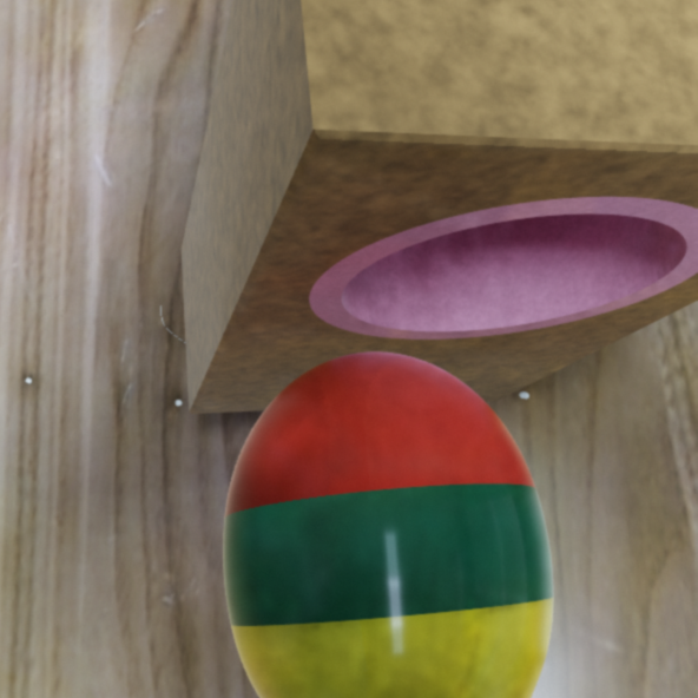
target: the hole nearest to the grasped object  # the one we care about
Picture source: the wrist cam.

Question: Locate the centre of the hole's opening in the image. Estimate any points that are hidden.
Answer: (508, 283)
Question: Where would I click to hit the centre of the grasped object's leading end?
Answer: (360, 355)
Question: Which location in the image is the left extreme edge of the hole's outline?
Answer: (343, 305)
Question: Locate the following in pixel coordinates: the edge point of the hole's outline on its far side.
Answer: (501, 327)
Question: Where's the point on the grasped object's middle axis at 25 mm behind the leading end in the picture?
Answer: (376, 490)
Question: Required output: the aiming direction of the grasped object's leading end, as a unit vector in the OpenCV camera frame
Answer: [-0.10, -0.96, 0.24]
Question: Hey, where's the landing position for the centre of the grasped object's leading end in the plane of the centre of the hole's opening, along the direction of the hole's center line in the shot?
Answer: (355, 306)
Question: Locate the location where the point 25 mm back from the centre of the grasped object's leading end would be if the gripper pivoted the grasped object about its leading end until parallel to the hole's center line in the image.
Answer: (374, 490)
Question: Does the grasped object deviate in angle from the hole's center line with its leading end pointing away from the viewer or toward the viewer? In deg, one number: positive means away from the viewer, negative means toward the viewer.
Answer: -1
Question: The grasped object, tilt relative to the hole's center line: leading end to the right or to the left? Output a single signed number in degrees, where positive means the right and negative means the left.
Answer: -1
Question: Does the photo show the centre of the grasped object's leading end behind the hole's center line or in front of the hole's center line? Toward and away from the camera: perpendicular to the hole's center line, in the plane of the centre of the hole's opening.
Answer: behind
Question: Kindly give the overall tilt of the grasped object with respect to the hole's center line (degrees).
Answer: 2
